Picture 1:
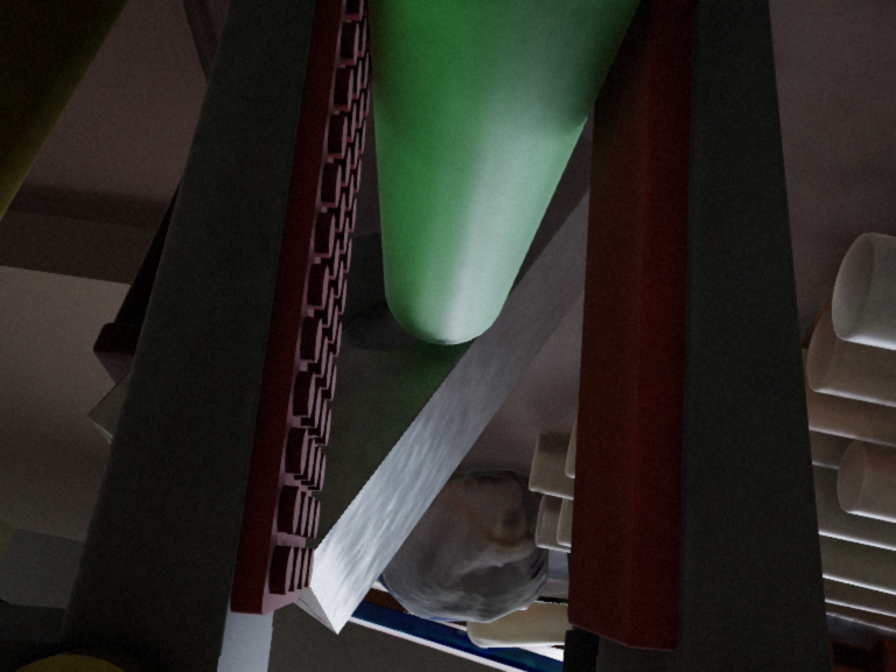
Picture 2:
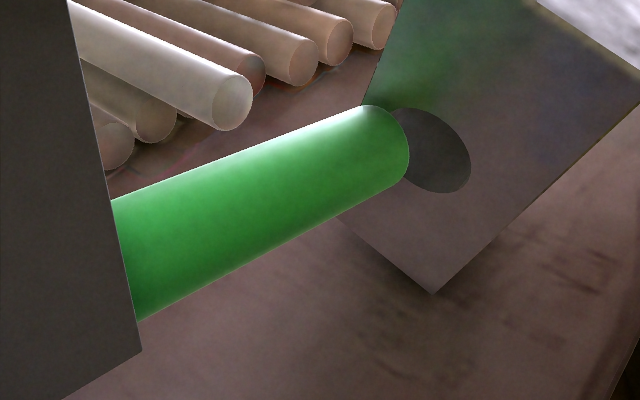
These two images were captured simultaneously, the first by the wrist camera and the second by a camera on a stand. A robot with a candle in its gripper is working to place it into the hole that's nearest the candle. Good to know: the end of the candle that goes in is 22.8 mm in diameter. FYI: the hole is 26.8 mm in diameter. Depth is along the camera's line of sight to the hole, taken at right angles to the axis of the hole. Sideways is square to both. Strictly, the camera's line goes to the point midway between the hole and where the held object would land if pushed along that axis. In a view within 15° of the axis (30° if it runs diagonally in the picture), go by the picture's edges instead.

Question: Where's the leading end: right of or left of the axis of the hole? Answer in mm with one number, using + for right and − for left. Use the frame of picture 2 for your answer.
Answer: -10
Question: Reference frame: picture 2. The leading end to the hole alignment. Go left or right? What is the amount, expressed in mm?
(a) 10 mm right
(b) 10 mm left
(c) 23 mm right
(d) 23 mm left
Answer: a
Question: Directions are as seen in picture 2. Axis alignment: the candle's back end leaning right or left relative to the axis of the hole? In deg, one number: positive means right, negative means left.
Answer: -14
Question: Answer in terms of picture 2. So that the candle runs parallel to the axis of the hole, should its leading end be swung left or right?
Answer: Left
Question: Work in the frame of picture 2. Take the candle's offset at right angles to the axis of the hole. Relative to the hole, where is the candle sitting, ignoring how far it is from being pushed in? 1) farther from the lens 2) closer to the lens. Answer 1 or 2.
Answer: 1
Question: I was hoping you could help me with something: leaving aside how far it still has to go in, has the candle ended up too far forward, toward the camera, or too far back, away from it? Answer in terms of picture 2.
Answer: back
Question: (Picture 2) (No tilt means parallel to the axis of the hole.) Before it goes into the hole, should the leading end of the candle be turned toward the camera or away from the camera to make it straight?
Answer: toward
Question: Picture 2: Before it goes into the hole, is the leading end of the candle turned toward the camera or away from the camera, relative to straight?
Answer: away
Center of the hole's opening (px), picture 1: (381, 289)
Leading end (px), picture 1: (445, 287)
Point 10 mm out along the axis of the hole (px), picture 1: (377, 259)
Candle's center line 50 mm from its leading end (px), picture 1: (463, 186)
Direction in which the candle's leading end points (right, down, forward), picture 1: [-0.05, 0.22, 0.97]
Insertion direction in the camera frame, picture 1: [0.01, 0.50, 0.87]
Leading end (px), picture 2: (376, 145)
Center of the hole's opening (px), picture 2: (423, 152)
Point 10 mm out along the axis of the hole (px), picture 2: (402, 175)
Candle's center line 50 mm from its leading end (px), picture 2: (224, 215)
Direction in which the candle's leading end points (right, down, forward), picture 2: [0.71, -0.35, 0.61]
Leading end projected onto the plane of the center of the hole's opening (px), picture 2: (383, 138)
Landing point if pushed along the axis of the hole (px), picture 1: (445, 296)
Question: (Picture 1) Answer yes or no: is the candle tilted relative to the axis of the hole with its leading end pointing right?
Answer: No
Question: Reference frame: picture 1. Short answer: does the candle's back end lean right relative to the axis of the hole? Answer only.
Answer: Yes
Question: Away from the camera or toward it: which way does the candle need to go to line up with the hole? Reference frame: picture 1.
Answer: away
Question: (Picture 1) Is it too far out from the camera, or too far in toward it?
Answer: Too far in toward the camera, 3 mm.
